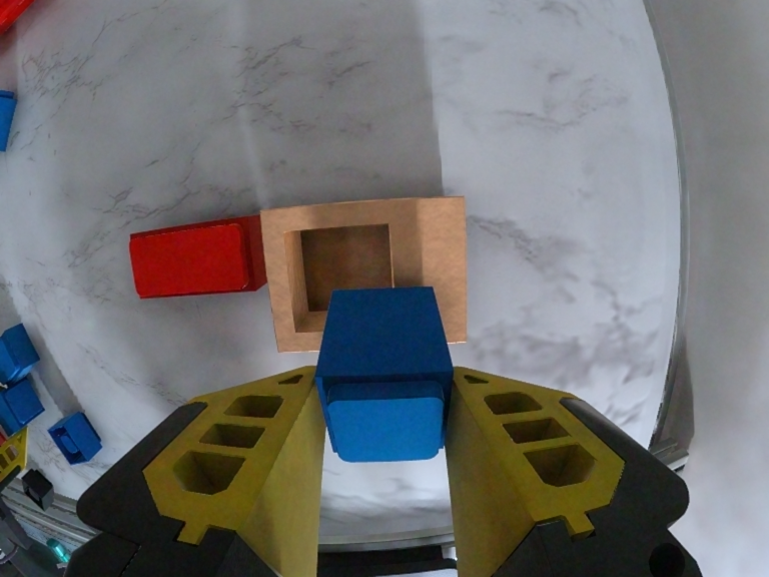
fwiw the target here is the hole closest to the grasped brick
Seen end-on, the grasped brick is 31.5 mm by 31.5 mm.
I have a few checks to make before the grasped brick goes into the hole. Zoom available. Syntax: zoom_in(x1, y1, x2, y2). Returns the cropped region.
zoom_in(250, 100, 550, 400)
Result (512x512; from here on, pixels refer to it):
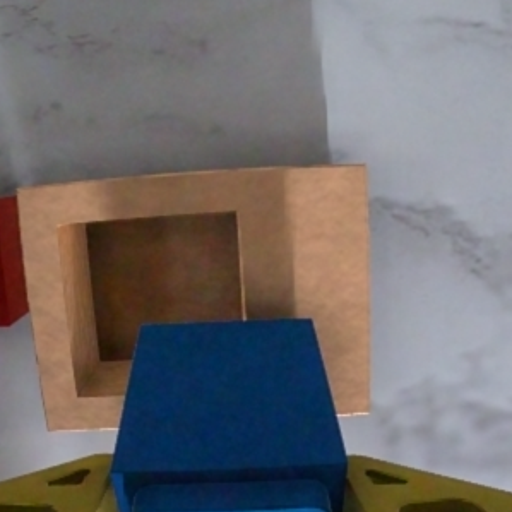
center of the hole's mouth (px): (153, 308)
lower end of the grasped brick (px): (229, 390)
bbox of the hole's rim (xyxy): [56, 210, 249, 397]
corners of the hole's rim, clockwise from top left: (56, 224), (239, 210), (249, 388), (76, 397)
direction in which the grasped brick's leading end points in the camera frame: [-0.01, -0.50, 0.86]
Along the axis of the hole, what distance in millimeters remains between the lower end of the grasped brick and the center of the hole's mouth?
Hard to tell when looking along the axis: about 0 to 10 mm. A look from the side would help.
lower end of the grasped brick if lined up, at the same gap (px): (149, 316)
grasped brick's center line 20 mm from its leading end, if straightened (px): (230, 431)
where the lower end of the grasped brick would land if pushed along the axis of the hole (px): (228, 378)
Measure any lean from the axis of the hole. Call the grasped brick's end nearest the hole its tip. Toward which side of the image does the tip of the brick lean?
Left
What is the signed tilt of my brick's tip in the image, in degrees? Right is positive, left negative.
-3.0°
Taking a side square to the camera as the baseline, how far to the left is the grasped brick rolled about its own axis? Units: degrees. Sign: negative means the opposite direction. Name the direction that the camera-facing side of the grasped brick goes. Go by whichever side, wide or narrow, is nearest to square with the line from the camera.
+1.1
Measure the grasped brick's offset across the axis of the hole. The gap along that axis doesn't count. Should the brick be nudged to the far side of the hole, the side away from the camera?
No
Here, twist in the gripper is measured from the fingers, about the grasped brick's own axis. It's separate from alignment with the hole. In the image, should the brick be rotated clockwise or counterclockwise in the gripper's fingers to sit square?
clockwise
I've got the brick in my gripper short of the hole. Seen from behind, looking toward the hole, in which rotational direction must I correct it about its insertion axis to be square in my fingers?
Clockwise
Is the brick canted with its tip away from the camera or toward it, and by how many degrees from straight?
Tip toward the camera, 16.4°
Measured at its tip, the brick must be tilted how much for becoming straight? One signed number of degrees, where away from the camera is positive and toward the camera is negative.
+16.4°
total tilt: 16.7°
